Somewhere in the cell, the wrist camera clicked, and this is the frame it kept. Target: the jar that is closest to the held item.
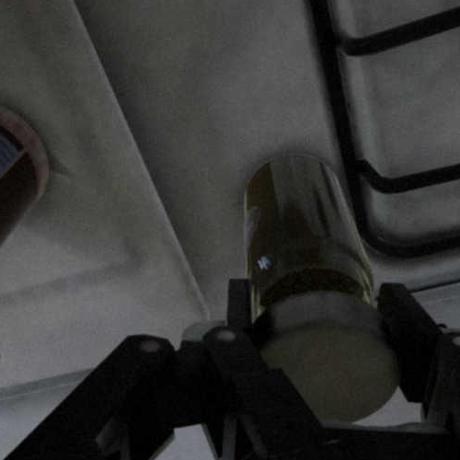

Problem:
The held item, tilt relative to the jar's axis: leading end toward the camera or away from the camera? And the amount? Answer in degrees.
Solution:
Away, 1 degree
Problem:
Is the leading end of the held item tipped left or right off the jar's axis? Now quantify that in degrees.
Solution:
0 degrees
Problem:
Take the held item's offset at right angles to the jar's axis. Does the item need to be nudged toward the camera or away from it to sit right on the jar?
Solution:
Toward it
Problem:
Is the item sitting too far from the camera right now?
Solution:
Yes
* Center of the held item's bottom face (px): (317, 347)
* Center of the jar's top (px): (313, 314)
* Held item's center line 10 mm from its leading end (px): (321, 370)
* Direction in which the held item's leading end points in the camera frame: [0.06, -0.56, 0.83]
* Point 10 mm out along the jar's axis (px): (316, 334)
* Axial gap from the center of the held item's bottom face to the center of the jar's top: 11 mm
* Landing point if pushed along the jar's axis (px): (313, 324)
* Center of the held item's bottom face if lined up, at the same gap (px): (317, 337)
